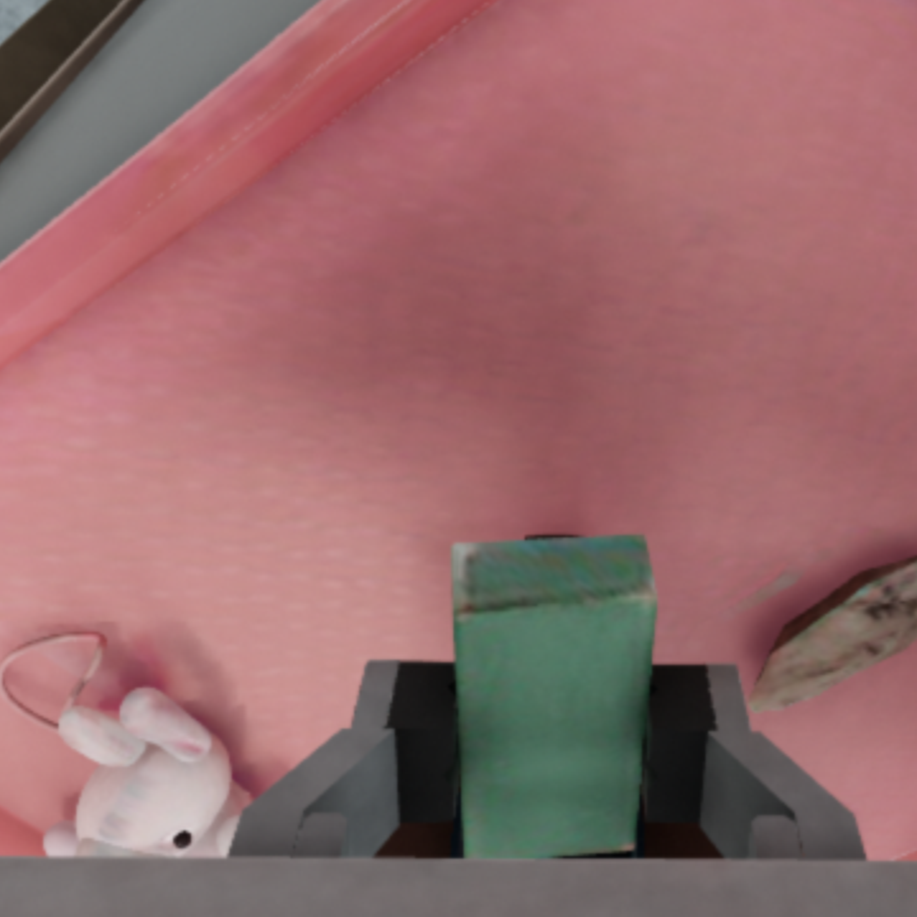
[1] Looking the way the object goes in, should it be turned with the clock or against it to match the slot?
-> With it
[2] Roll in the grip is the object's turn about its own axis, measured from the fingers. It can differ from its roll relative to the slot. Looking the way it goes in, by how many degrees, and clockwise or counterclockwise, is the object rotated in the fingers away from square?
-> It's rotated 5° counterclockwise away from square.
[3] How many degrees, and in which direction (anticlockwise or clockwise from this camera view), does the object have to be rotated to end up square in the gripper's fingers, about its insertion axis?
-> 5°, clockwise
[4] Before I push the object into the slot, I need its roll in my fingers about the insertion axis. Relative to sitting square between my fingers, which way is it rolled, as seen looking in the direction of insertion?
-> Counterclockwise
